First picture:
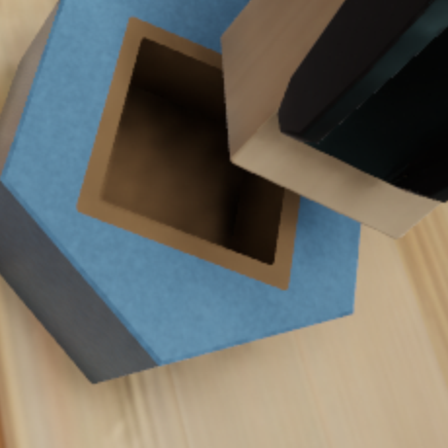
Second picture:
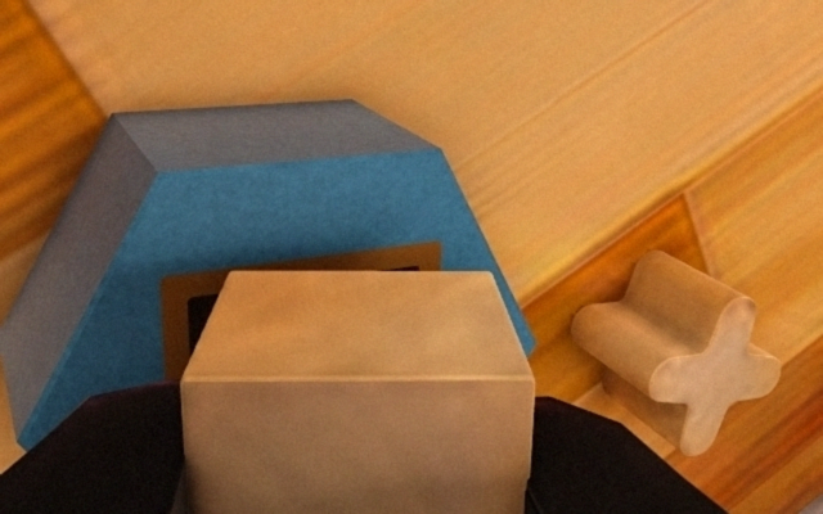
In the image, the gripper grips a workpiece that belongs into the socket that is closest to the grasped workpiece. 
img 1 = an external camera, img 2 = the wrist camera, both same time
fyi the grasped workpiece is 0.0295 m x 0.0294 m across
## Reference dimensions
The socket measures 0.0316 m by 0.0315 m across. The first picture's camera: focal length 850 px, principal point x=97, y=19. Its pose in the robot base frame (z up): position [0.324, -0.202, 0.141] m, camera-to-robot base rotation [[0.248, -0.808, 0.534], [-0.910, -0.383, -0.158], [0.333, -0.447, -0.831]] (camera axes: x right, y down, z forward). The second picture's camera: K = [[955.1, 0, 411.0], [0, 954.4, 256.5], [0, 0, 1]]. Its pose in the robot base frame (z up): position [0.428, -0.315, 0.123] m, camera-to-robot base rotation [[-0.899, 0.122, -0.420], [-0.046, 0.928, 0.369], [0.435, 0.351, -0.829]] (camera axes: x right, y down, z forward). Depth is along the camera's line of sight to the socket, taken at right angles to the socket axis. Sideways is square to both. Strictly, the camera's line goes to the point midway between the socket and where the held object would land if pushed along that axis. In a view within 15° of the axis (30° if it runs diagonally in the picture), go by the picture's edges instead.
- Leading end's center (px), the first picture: x=302, y=133
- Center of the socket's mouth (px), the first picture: x=205, y=146
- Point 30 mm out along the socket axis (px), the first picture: x=297, y=78
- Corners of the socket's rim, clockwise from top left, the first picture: x=142, y=36, x=297, y=101, x=273, y=266, x=98, y=199
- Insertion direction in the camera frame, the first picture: [-0.33, 0.45, 0.83]
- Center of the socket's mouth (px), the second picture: x=309, y=388
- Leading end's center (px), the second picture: x=361, y=389
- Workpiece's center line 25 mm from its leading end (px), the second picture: x=359, y=505
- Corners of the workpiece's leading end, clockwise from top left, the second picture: x=228, y=268, x=492, y=269, x=482, y=500, x=238, y=502
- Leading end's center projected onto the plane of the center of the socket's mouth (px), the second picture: x=310, y=329
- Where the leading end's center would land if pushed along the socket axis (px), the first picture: x=250, y=165

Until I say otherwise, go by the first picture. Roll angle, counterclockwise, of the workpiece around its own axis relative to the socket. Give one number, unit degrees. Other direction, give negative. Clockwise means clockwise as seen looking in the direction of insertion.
0

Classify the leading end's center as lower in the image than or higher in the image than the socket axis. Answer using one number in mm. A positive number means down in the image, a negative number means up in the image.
6.9

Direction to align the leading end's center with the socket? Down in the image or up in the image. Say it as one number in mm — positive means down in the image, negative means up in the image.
-6.9

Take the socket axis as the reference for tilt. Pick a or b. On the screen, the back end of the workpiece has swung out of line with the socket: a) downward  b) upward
b

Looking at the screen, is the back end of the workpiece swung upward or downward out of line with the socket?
upward

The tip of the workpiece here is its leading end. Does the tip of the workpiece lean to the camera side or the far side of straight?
It leans to the camera side, by 22°.

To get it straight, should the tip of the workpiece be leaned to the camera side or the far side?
Lean it 22° to the far side.

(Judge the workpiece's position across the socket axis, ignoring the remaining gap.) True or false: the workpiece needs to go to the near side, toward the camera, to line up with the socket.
True
